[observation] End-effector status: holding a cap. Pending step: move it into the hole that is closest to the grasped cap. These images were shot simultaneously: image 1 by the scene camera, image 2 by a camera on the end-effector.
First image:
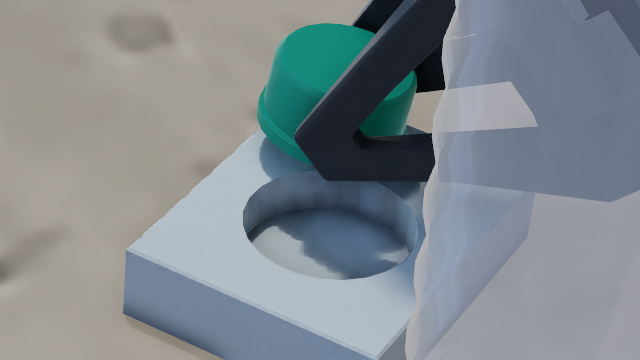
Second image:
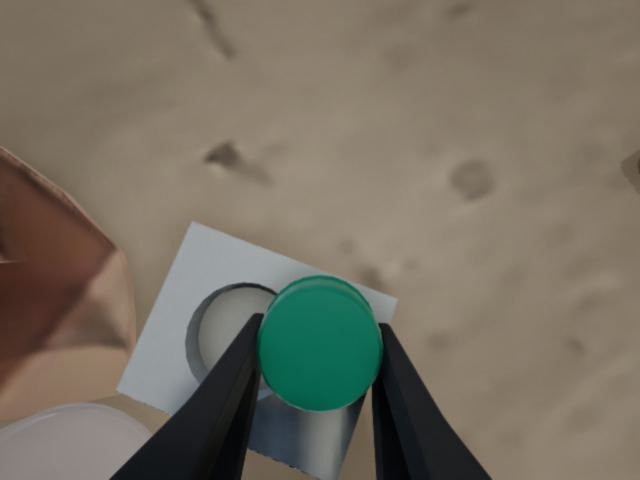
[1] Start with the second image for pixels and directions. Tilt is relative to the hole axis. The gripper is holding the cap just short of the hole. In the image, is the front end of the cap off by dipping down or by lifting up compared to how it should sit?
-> up

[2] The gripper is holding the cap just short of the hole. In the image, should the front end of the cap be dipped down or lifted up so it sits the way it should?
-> down

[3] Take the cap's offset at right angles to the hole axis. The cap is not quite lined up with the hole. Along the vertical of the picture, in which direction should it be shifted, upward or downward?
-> Downward

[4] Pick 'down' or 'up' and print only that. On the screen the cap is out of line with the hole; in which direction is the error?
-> up

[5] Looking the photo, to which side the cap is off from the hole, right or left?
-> Right
